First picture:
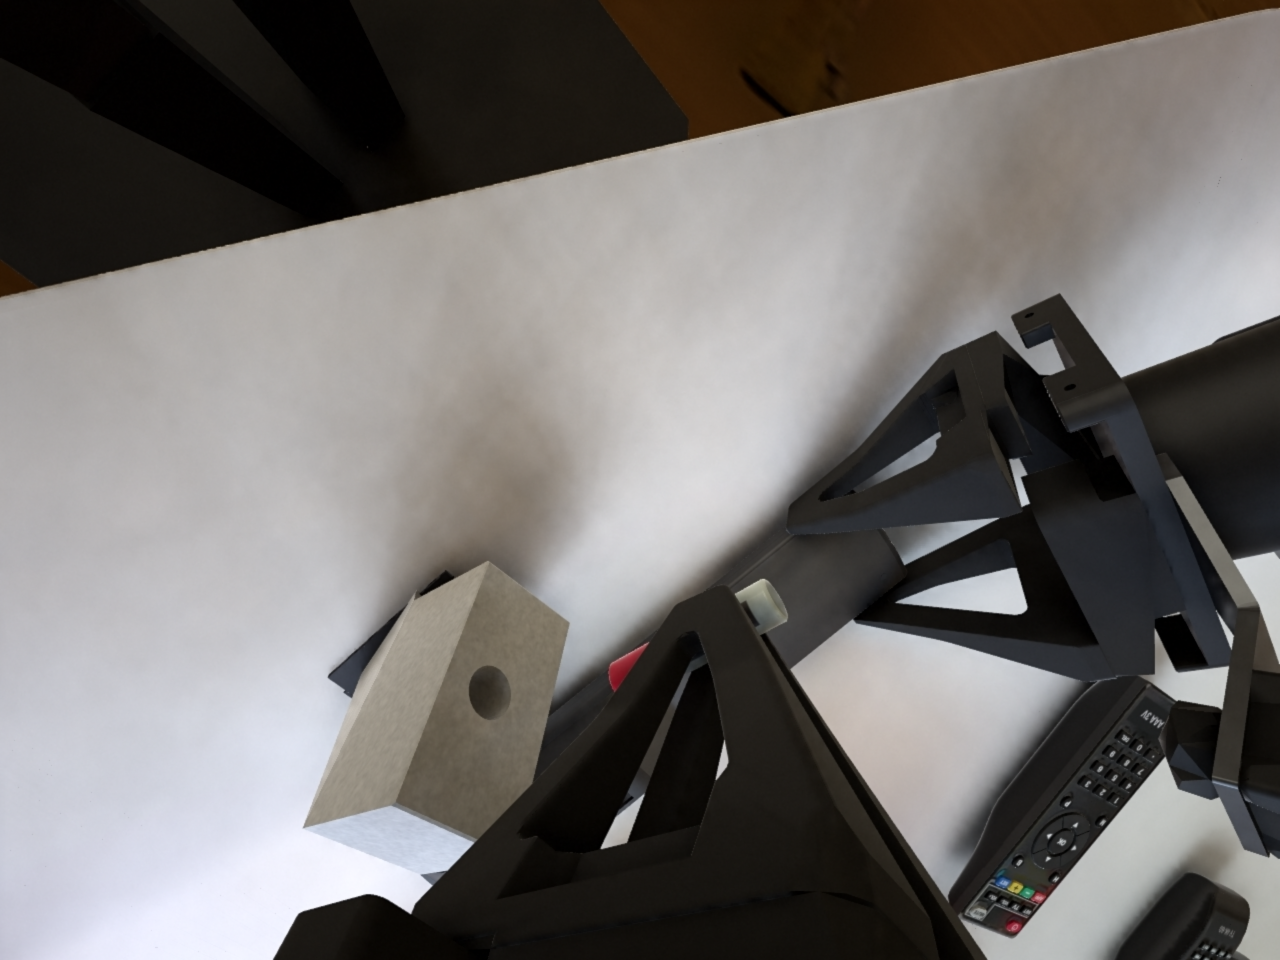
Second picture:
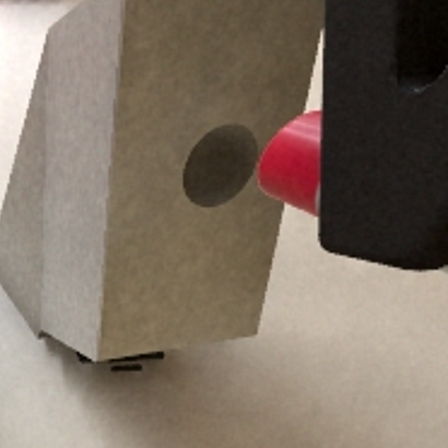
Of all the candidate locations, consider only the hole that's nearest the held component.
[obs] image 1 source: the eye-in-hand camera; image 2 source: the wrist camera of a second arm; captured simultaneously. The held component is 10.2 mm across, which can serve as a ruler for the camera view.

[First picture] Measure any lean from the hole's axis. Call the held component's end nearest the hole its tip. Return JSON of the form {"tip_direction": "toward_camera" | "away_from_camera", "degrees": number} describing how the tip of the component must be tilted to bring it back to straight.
{"tip_direction": "away_from_camera", "degrees": 10}
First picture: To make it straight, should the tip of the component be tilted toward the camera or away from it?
The tip should be tilted 10° away from the camera.
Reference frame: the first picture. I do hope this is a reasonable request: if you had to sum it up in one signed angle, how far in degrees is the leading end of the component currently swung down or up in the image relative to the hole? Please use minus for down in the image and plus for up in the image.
-9°
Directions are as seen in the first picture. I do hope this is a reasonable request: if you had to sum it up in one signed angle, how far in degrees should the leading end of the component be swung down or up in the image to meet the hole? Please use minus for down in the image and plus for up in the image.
+9°
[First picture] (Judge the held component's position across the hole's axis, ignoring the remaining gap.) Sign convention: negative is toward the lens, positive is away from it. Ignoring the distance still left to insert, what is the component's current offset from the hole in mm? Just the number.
7.3
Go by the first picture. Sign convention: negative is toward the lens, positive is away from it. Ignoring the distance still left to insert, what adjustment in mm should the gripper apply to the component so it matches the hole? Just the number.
-7.3
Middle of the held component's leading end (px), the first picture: (616, 685)
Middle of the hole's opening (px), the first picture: (490, 692)
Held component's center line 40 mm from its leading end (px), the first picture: (759, 607)
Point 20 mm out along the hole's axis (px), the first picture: (543, 672)
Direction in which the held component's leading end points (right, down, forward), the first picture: [-0.80, 0.53, 0.28]
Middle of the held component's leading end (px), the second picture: (291, 153)
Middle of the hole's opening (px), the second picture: (219, 166)
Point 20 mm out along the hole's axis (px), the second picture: (293, 160)
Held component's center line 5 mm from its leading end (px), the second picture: (314, 160)
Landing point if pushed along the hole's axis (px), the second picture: (162, 167)
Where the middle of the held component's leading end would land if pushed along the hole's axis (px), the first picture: (518, 717)
